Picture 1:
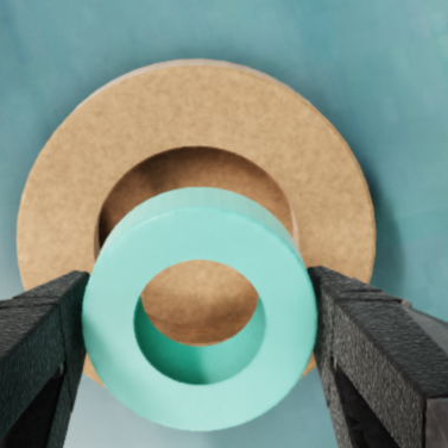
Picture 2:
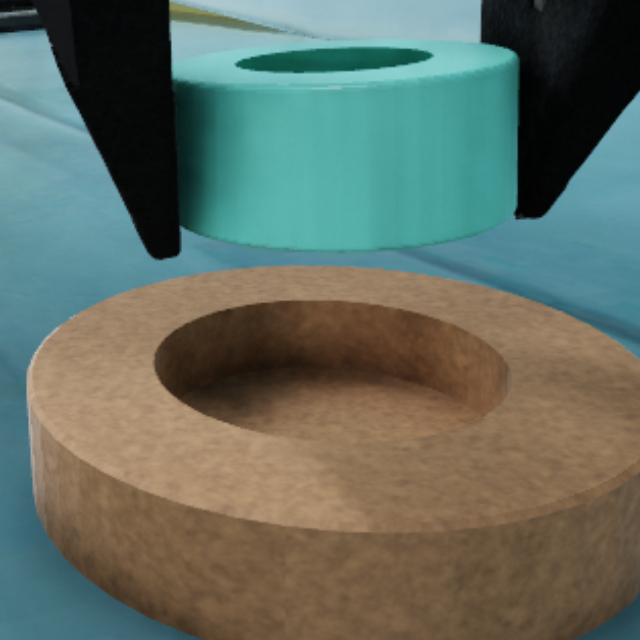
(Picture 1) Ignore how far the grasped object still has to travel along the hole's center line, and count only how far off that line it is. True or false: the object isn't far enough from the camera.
False
